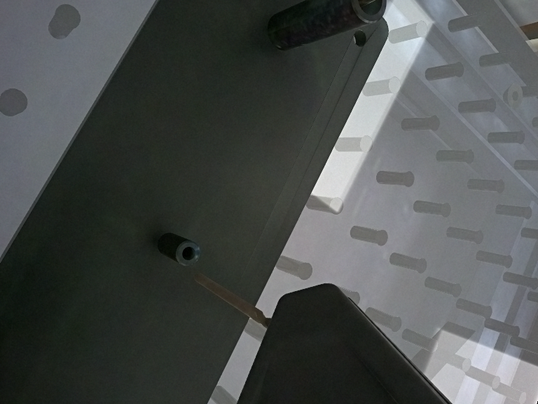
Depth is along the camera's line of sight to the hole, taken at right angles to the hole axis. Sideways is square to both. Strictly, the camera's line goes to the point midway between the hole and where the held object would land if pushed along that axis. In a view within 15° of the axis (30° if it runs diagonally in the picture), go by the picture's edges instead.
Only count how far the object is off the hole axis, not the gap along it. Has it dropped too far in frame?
Yes
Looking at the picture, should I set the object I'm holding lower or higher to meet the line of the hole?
higher
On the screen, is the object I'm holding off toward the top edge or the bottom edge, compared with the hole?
bottom
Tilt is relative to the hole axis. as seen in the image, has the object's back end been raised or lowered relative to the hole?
it's been lowered.
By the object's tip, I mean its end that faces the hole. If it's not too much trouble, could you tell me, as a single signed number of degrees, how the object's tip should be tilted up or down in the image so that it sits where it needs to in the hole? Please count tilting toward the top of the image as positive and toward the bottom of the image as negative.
-1.9°
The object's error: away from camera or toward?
Away from the camera.
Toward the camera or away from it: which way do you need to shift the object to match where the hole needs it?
Toward
